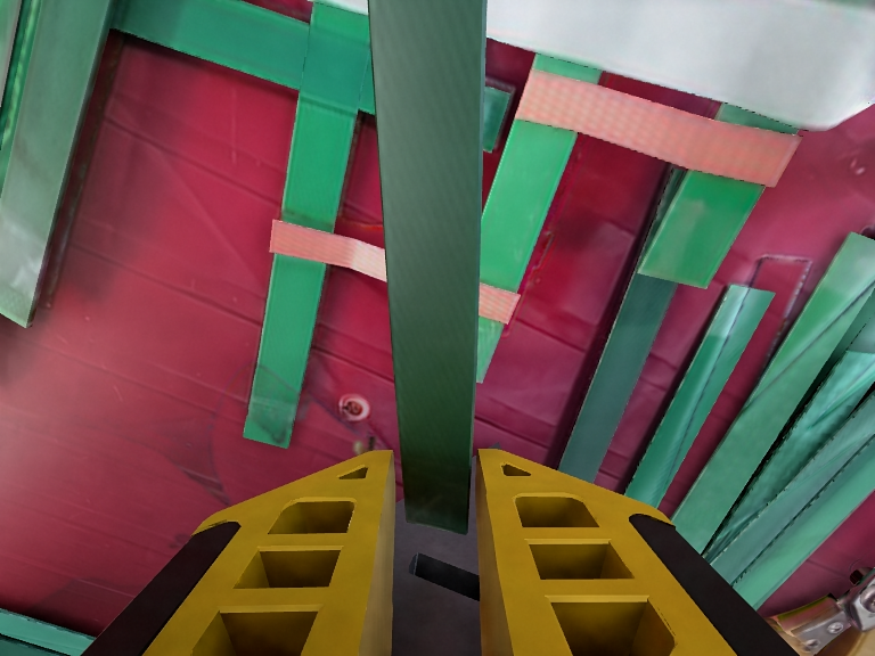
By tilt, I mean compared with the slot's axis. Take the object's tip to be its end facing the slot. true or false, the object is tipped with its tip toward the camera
false

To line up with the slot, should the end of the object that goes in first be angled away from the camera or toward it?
toward

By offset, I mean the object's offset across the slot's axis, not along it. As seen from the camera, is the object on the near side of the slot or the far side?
near

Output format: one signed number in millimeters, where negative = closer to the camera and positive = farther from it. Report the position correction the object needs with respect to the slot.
8.3

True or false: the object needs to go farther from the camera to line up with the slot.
True

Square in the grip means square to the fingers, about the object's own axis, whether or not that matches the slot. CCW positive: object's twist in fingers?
-20.0°

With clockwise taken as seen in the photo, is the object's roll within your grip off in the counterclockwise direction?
No

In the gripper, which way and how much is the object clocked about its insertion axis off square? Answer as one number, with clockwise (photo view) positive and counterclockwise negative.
20.0°

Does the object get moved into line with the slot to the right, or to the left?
right

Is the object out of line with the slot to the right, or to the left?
left

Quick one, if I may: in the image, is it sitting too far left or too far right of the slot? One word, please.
left

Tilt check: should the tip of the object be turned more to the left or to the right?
left

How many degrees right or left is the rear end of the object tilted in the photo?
8.6° left.

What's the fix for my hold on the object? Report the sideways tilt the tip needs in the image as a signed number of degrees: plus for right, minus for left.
-8.6°
